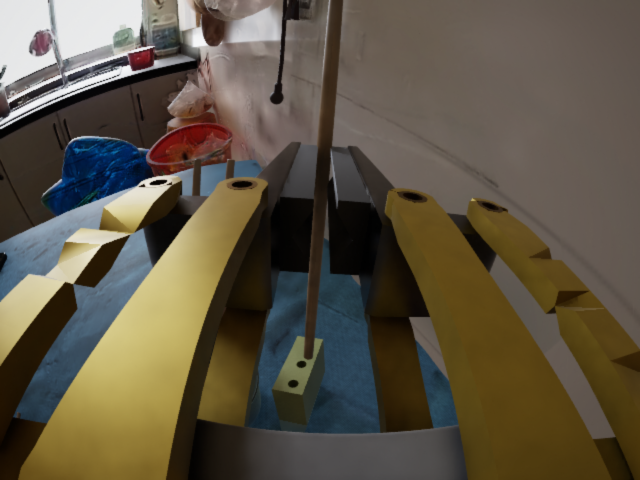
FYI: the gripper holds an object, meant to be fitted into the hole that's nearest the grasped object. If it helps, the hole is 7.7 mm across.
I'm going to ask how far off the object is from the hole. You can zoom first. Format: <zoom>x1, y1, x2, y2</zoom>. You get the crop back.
<zoom>250, 310, 350, 410</zoom>
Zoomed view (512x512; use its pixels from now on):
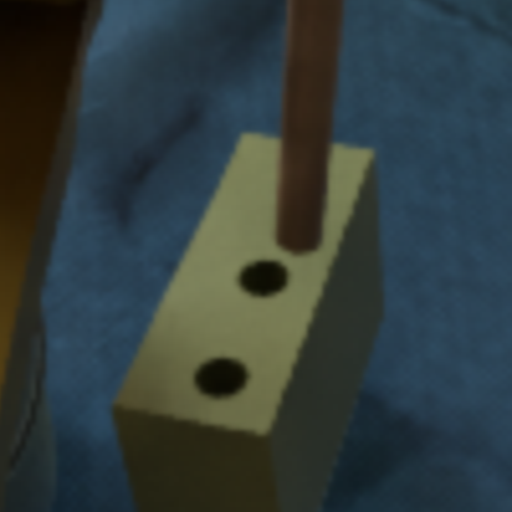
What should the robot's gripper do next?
Tilt the object's tail end 5° to the left and 12° further from the camera, pivoting on its leading end. Shift the object 5.6 mm to the left and 1.2 mm further from the camera. Then slide it straight in.
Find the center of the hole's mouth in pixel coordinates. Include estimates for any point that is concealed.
(263, 278)
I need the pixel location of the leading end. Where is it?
(298, 237)
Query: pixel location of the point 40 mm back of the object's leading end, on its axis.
(312, 52)
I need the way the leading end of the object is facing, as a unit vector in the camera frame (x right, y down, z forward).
[-0.07, 0.84, 0.53]
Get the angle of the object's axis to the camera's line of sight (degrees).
35°
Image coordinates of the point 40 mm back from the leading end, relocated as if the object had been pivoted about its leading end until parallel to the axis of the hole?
(276, 10)
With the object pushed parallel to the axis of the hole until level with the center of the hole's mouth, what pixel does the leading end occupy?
(302, 279)
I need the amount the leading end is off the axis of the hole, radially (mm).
5.7 mm
